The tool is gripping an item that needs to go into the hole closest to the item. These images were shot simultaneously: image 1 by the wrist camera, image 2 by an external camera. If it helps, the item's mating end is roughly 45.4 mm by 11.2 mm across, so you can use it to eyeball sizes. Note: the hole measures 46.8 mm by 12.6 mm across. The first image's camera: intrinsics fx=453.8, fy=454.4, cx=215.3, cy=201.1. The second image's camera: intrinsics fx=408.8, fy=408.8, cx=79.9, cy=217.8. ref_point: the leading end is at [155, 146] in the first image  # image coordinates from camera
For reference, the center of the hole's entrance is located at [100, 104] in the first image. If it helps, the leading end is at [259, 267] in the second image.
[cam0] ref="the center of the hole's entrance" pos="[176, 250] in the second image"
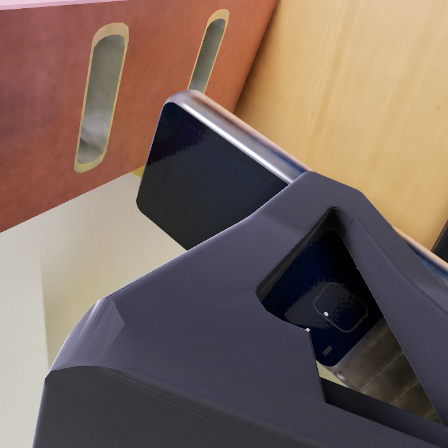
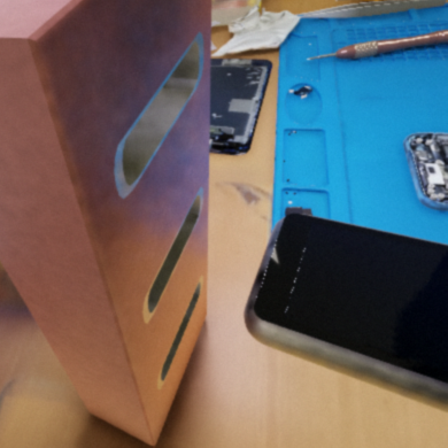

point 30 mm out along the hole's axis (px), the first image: [169, 156]
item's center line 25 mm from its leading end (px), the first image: [219, 195]
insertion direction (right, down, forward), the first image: [-0.76, -0.57, 0.30]
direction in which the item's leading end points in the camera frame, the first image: [-0.76, -0.59, 0.29]
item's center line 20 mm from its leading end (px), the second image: [335, 289]
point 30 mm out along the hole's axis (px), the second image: [274, 278]
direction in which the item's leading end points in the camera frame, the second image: [-0.84, -0.24, 0.49]
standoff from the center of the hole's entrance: 25.3 mm
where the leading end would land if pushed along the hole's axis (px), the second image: [177, 245]
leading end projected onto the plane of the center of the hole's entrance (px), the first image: [96, 103]

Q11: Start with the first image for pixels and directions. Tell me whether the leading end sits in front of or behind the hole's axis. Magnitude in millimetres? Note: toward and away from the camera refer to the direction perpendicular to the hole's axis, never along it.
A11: 1.9 mm in front

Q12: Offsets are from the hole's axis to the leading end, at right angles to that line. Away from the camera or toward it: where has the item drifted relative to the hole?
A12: Toward it

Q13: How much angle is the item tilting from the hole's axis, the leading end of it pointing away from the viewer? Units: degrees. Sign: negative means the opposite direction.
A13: 0

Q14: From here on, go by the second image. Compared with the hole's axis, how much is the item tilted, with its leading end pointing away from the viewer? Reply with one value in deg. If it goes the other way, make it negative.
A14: +1
